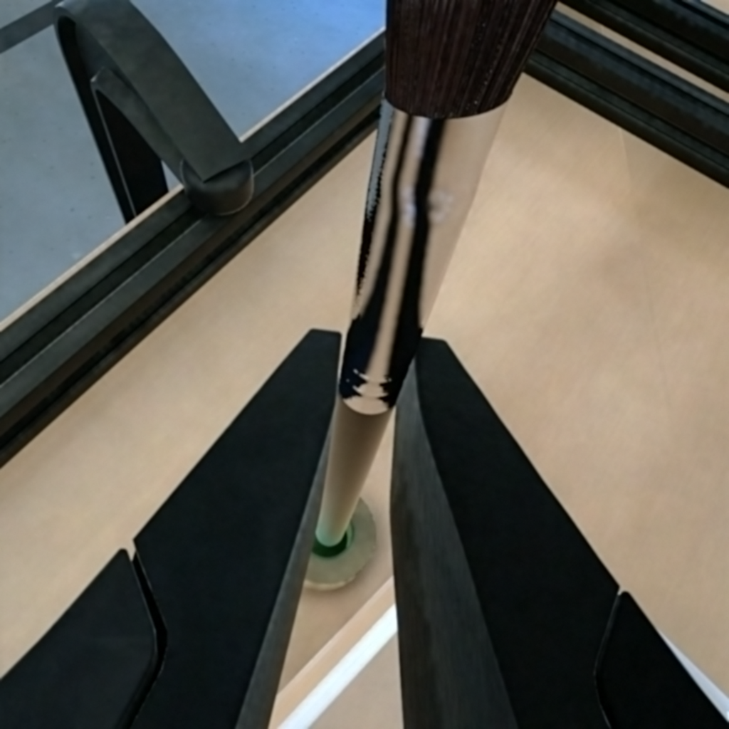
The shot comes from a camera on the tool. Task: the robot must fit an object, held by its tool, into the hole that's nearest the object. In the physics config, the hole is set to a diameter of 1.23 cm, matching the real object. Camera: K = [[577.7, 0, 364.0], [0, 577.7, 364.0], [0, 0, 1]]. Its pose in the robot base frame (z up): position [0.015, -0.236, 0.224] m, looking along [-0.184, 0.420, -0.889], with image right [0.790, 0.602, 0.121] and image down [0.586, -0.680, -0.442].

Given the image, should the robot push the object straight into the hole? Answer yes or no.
Yes. It's lined up and straight, so guide it straight in.

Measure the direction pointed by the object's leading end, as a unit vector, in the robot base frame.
[0.02, -0.02, -1.00]

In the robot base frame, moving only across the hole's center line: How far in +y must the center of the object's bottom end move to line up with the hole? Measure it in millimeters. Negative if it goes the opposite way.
+0.2

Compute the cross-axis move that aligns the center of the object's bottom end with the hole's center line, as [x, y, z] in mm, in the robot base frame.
[-0.7, 0.2, 0.0]

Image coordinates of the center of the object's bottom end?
(329, 533)

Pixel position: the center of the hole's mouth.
(327, 531)

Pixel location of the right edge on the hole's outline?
(351, 532)

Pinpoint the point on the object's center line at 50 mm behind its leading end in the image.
(346, 472)

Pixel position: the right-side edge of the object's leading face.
(342, 533)

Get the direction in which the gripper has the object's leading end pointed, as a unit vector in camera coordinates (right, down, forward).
[-0.11, 0.47, 0.88]

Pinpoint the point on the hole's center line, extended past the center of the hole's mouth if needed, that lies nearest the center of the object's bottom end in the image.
(327, 531)

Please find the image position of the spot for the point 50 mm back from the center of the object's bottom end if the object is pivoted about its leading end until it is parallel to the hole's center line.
(348, 481)
